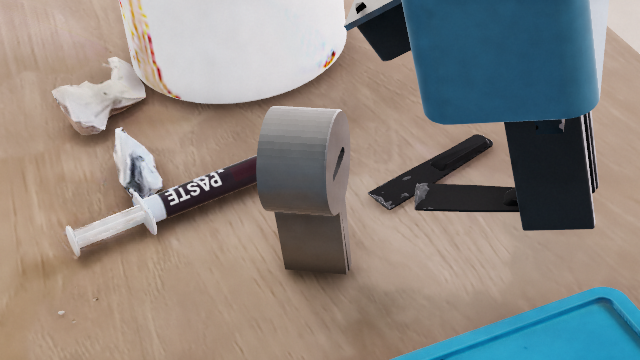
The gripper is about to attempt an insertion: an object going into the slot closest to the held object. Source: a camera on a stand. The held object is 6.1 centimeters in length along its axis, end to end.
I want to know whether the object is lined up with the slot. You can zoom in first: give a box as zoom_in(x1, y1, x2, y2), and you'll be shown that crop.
zoom_in(270, 40, 590, 360)
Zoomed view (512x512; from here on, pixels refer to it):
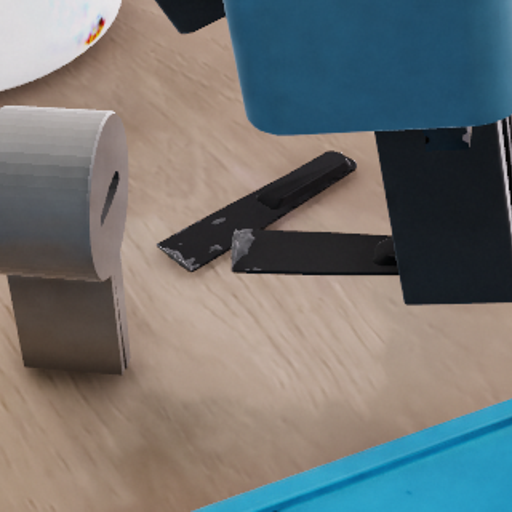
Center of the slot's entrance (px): (109, 196)
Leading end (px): (229, 249)
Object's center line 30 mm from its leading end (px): (367, 253)
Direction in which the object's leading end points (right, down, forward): [-0.97, -0.02, 0.26]
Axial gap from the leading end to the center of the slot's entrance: 26.7 mm
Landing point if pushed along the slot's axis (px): (110, 241)
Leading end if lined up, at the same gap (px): (230, 204)

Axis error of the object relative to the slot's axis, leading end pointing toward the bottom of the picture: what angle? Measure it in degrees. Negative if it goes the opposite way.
3

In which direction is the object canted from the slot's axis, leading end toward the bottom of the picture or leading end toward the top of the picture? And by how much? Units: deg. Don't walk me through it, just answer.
Down, 3°

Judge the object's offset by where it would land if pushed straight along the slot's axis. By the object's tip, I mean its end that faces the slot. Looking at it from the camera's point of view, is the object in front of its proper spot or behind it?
behind

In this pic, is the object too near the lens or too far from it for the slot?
Too far

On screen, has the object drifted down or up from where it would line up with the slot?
Down

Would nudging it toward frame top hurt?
No

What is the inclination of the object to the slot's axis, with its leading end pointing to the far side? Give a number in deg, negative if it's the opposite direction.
1

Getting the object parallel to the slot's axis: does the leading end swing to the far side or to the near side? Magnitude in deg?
Near side, 1°
